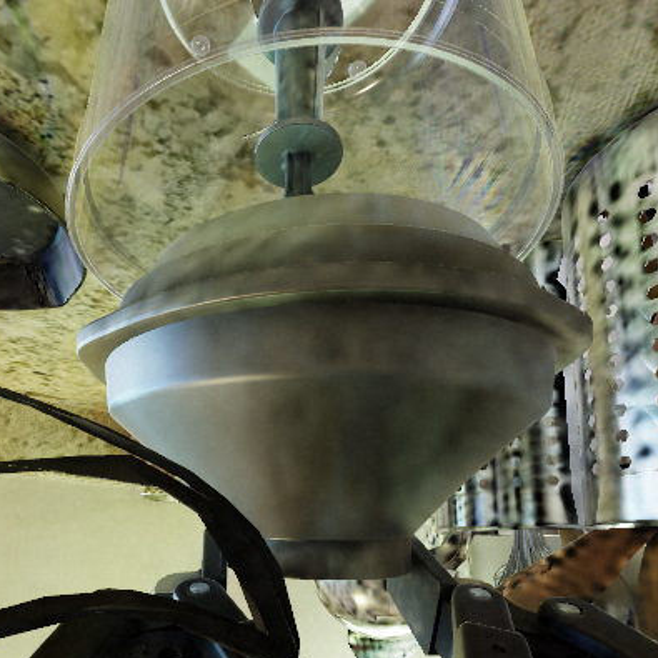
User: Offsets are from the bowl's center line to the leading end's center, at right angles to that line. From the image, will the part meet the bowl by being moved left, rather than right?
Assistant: Yes

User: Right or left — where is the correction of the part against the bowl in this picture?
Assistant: Left

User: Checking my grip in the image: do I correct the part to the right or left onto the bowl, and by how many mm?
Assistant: Left, 5.4 mm

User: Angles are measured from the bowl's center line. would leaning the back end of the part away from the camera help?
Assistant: no

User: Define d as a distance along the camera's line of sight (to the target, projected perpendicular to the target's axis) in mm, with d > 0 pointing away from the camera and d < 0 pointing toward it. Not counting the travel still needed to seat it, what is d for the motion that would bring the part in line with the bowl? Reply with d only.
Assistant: -5.9

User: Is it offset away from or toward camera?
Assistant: Away

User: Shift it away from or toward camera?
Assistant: Toward
